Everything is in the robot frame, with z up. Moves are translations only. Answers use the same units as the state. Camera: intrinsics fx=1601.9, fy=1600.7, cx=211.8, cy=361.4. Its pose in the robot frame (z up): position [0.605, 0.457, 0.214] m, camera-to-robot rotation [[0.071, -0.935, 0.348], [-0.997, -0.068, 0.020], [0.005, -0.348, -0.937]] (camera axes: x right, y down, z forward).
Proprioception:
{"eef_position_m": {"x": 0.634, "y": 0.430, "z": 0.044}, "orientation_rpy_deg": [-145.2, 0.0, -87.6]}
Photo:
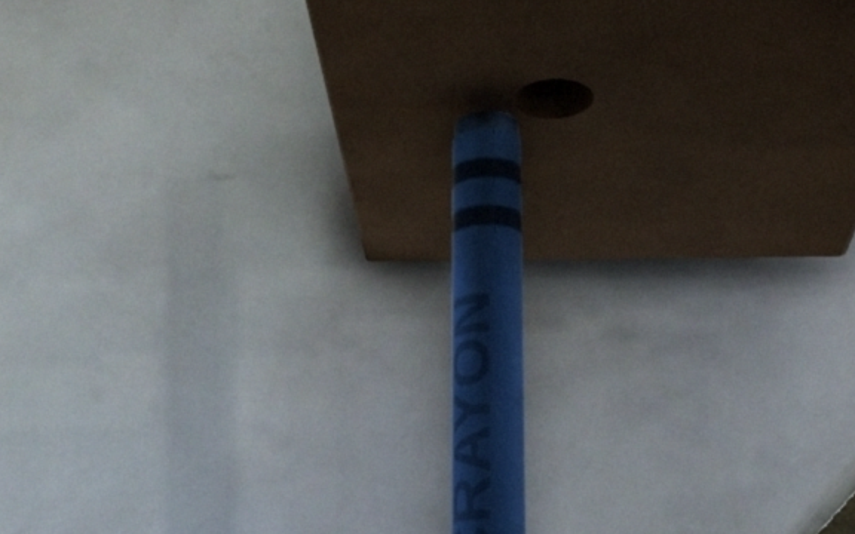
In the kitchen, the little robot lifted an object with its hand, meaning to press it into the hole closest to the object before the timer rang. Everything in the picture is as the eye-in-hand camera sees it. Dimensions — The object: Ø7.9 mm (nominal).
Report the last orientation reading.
[-145.2, 0.0, -87.6]
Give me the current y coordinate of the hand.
0.430 m
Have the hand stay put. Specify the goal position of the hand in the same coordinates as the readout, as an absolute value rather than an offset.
{"x": 0.634, "y": 0.430, "z": 0.044}
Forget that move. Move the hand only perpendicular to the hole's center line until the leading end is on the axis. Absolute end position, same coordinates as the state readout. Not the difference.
{"x": 0.634, "y": 0.422, "z": 0.045}
